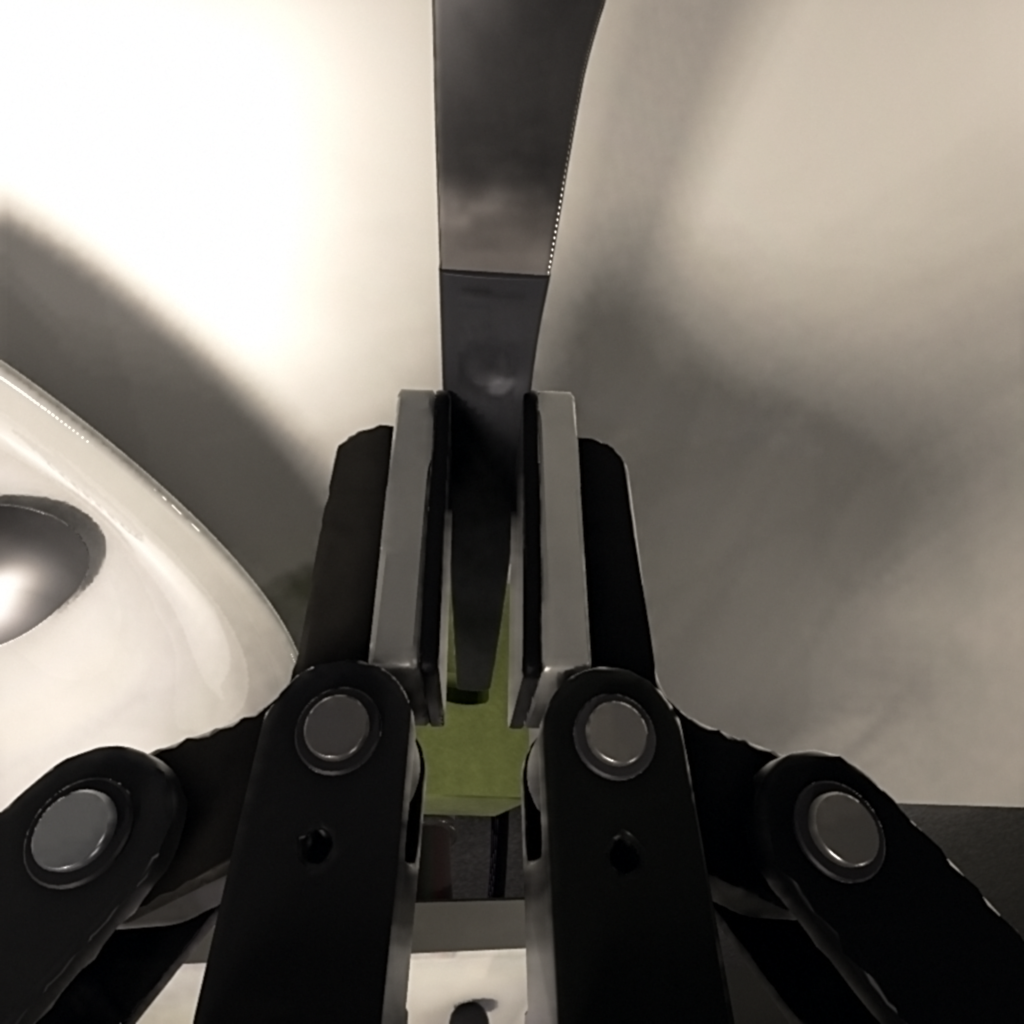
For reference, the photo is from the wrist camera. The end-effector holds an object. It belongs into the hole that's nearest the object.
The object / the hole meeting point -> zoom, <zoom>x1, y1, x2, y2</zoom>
<zoom>410, 620, 530, 740</zoom>
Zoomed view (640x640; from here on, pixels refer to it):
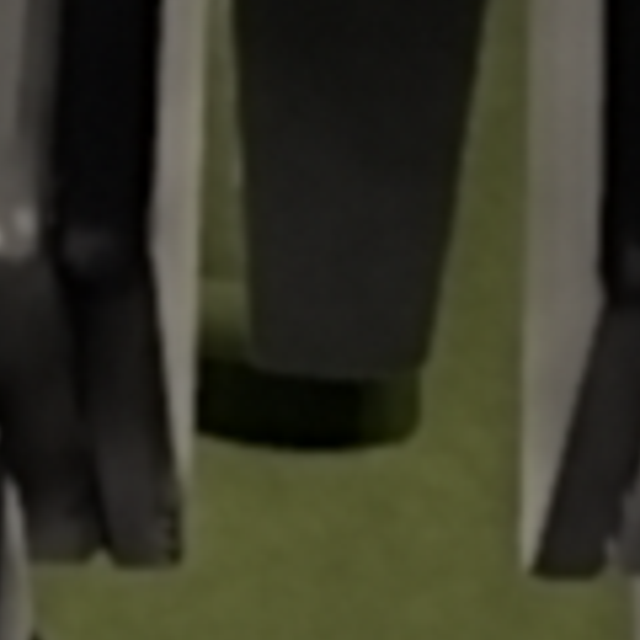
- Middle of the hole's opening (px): (289, 368)
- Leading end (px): (339, 350)
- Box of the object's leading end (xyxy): [249, 311, 429, 388]
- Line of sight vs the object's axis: 22 degrees
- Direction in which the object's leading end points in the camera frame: [-0.07, 0.63, 0.78]
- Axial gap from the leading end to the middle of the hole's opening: 4.0 mm
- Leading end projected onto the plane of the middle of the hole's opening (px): (320, 374)
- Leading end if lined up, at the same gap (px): (308, 344)
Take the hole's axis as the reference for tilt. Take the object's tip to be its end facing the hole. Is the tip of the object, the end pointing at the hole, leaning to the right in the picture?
Yes
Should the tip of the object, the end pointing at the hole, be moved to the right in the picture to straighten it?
No
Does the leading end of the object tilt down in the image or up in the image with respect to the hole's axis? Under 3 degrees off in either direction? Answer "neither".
Down
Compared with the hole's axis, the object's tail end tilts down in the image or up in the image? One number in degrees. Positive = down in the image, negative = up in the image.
-5
